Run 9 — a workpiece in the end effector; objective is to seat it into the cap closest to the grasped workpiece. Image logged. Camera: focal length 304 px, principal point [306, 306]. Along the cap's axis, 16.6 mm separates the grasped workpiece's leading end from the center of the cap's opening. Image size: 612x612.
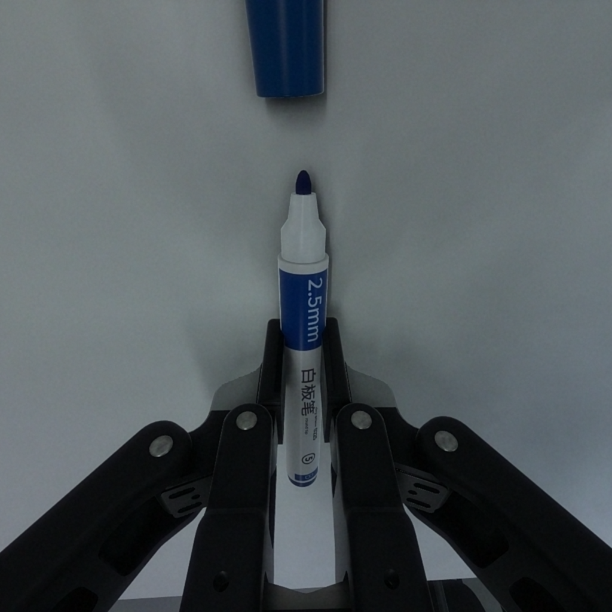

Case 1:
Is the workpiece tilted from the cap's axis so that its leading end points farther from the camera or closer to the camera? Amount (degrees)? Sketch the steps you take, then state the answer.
Leading end at [303, 169]
50 mm back along its center line: [302, 327]
If it were straight, that would be at [310, 312]
The difference has a component of 16.0 px closer to the camera
At about 1.84 px/mm, that's 16.0 / 1.84 = 8.7 mm
Its back end leans asin(8.7 / 50) = 10° that way, so its leading end points farther from the camera
So: 10 deg farther
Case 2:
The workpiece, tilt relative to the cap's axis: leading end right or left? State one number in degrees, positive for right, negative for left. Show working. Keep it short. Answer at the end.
Leading end at [303, 169]
50 mm back along its center line: [302, 327]
If it were straight, that would be at [310, 312]
The difference has a component of 8.0 px left
At about 2.78 px/mm, that's 8.0 / 2.78 = 2.9 mm
Its back end leans asin(2.9 / 50) = 3° that way, so its leading end points right
So: 3
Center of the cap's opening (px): [290, 94]
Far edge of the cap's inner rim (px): [290, 92]
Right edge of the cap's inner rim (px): [318, 92]
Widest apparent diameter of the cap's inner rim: 57 px
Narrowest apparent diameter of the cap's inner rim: 5 px
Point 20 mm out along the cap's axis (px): [295, 180]
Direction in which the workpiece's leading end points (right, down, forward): [0.01, -0.88, -0.48]
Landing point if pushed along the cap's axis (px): [300, 94]
